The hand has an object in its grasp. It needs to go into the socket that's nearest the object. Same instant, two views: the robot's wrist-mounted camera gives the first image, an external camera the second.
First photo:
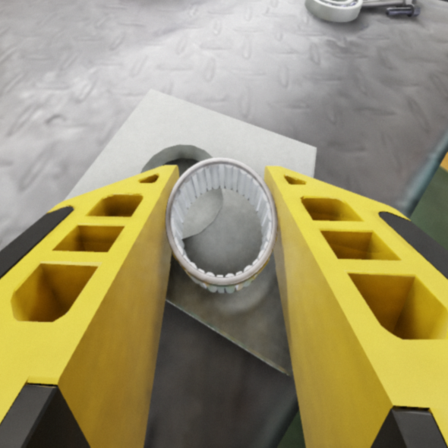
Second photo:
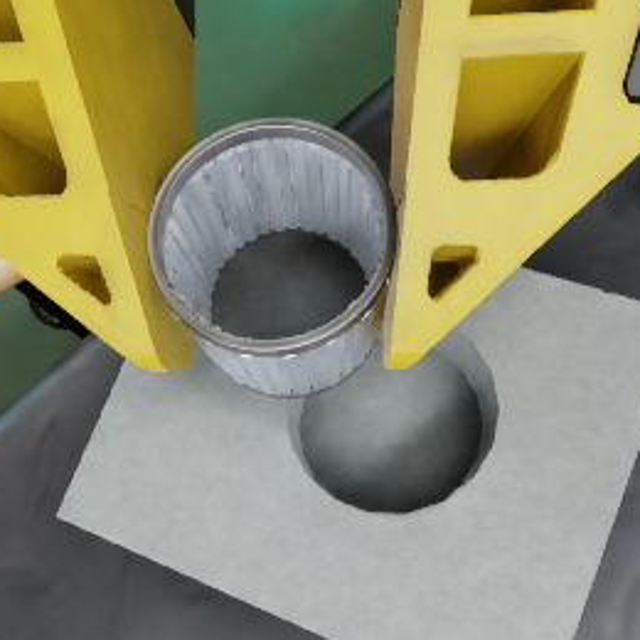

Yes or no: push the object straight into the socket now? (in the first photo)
No. Tilt the object's tail end 4 degrees to the right, pivoting on its lower end. Shift the object 15.0 mm to the left and 18.0 mm further from the camera. Then slide it straight in.
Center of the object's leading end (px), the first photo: (222, 231)
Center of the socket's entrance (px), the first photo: (180, 185)
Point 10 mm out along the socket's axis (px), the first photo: (178, 175)
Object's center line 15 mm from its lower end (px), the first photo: (221, 218)
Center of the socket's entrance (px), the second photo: (389, 408)
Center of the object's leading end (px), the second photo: (291, 310)
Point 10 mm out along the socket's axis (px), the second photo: (390, 392)
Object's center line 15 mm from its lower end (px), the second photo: (279, 262)
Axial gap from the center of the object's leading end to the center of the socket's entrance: 4.6 mm
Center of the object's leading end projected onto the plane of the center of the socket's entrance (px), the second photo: (296, 321)
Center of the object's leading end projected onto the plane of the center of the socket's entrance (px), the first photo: (221, 235)
